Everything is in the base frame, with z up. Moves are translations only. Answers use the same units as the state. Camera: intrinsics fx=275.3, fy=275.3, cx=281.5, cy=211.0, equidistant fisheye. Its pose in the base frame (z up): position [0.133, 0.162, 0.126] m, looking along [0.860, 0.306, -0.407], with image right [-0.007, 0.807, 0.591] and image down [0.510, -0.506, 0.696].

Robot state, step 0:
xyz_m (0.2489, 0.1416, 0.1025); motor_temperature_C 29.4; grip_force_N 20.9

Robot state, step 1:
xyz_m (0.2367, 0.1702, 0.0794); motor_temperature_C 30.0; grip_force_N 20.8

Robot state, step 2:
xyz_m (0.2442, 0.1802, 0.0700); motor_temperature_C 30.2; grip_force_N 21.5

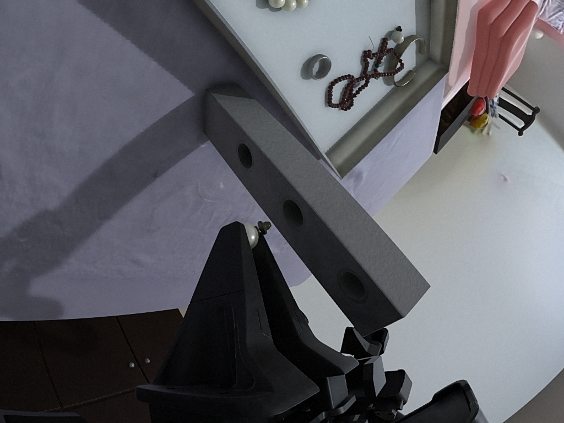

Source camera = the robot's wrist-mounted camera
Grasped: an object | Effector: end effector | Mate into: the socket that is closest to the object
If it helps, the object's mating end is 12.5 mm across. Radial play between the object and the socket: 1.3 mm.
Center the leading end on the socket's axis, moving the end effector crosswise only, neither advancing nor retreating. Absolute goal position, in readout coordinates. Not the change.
(0.2444, 0.1801, 0.0704)

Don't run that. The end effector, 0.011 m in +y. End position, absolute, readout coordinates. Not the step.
(0.2442, 0.1912, 0.0700)

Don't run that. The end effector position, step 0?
(0.2489, 0.1416, 0.1025)

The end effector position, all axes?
(0.2442, 0.1802, 0.0700)
